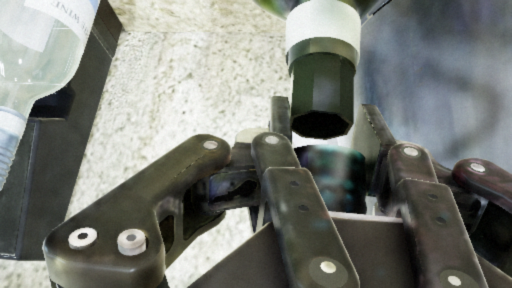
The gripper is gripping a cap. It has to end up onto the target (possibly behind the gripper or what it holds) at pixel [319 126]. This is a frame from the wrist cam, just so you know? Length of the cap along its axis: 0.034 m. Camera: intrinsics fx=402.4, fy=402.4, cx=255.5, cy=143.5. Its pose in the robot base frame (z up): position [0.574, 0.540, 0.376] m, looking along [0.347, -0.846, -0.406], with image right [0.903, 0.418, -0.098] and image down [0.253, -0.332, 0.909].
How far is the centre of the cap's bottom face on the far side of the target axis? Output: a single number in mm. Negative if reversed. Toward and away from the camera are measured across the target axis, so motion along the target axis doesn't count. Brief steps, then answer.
Leading end at (323, 160), target at (319, 126)
Gap along the axis ≈ 13.4 mm
Pushed straight on, it lands at (324, 128)
Its miss has a component of 2.6 px to the far side
Scale that way ≈ 1.16 px/mm
Offset = 2.6 / 1.16 = 2.2 mm
Answer: 2.2
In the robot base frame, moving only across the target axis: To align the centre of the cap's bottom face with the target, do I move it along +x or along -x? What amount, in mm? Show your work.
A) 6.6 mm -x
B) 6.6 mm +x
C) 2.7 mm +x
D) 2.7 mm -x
Move right ≈ -1.8 mm, along [0.84, 0.54, 0.00]
Move to the far side ≈ -2.2 mm, along [0.54, -0.84, 0.00]
x: -1.8 × 0.84 + -2.2 × 0.54 = -2.7 mm
Answer: D
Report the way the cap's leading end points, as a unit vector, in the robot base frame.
[-0.02, 0.00, -1.00]
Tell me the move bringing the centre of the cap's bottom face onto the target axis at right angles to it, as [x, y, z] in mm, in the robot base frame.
[-2.8, 0.9, 0.0]
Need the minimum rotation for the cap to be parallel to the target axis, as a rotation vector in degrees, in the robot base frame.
[0, -1, 0]
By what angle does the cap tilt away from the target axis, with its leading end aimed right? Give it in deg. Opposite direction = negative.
-1
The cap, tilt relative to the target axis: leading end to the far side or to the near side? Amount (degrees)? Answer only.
Near side, 1 degree
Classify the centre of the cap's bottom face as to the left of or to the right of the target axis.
Right
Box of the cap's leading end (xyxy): [282, 144, 365, 174]
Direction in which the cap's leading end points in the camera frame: [0.08, -0.92, 0.39]
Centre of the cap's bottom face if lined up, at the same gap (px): (318, 157)
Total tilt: 1 degree
